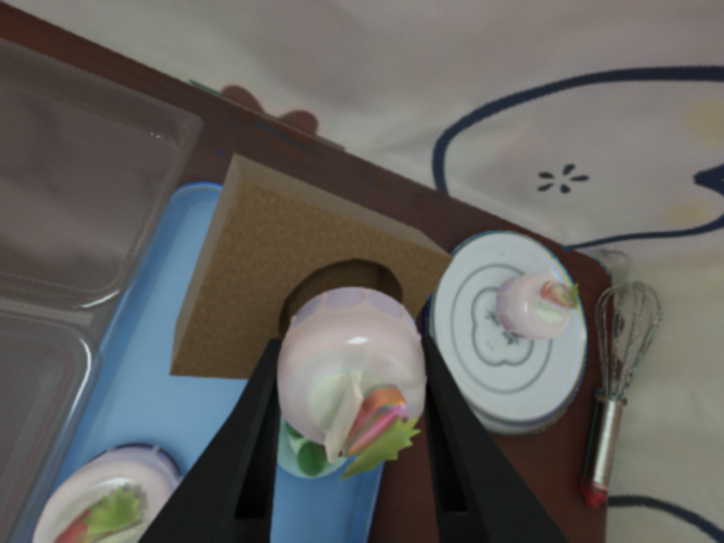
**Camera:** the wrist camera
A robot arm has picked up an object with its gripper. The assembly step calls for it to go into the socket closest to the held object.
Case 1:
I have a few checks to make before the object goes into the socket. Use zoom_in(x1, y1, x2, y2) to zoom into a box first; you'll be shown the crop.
zoom_in(220, 200, 520, 500)
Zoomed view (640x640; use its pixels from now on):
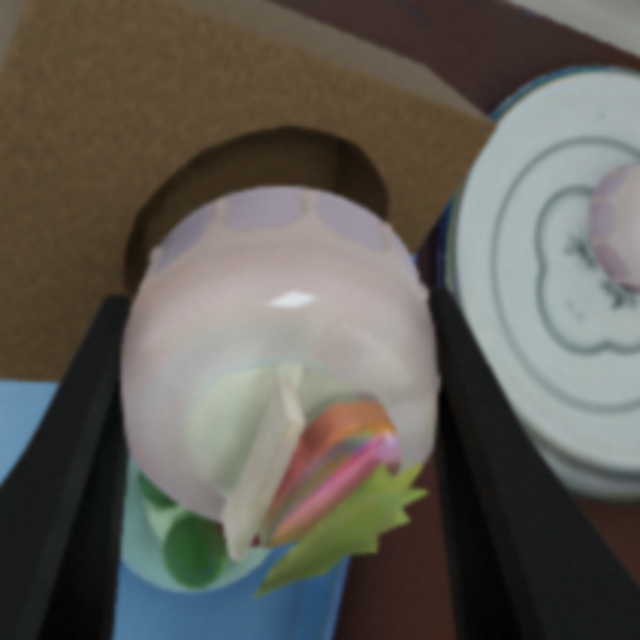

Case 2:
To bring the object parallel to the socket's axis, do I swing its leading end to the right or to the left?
Left

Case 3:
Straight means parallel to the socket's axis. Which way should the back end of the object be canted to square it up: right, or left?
It should be canted right.

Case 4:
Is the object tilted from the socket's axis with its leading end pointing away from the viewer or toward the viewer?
Away

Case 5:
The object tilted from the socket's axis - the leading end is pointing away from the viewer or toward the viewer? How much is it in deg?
Away, 16°

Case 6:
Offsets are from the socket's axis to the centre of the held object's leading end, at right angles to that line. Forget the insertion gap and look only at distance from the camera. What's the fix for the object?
Move it toward the camera.

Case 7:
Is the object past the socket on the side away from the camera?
Yes
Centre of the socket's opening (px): (264, 248)
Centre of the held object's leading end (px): (282, 311)
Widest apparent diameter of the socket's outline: 280 px
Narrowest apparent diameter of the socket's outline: 202 px
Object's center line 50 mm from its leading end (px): (280, 487)
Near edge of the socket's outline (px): (211, 145)
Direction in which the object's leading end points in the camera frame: [-0.02, -0.40, 0.92]
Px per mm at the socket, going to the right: 4.1
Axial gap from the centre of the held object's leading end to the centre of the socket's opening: 14.4 mm
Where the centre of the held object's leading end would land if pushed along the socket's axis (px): (262, 272)
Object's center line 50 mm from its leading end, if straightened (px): (378, 499)
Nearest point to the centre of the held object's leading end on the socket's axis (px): (284, 286)
